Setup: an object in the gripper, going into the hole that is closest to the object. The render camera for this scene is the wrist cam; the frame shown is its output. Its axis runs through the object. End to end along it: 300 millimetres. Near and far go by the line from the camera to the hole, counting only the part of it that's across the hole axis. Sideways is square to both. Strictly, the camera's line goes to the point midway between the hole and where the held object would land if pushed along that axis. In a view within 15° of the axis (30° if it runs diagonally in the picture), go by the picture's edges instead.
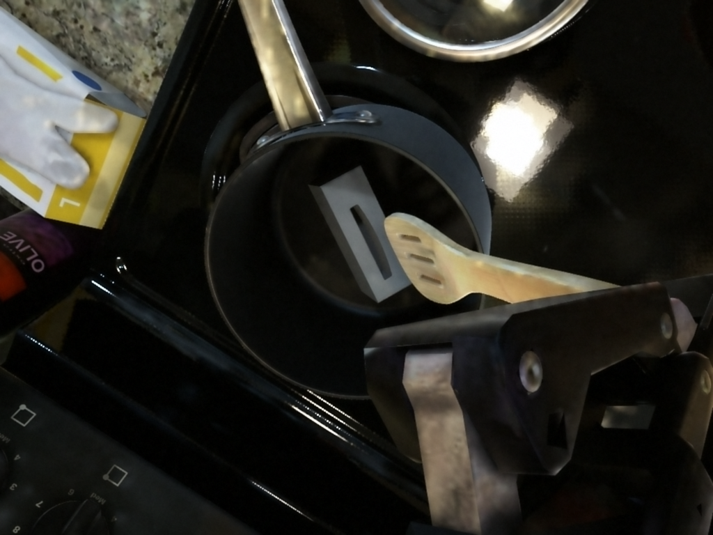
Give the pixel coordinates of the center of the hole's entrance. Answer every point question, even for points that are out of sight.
(372, 241)

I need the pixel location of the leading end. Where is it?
(397, 249)

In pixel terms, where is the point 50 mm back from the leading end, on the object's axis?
(424, 258)

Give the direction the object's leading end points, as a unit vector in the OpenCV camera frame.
[-0.25, -0.13, 0.96]

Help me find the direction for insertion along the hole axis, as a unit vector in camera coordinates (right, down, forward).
[-0.26, -0.15, 0.95]

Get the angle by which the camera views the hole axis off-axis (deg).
18°

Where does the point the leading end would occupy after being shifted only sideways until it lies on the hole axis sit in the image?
(377, 243)

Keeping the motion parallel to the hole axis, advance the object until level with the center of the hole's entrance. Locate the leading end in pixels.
(392, 248)

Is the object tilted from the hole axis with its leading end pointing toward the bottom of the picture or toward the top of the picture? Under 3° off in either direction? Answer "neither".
neither

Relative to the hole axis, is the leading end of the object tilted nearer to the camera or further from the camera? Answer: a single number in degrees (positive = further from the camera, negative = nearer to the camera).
1

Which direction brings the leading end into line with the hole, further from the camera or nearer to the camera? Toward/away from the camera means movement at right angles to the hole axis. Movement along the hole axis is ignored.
Nearer

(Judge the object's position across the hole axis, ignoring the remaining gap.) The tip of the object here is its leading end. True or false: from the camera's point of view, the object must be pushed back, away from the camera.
False
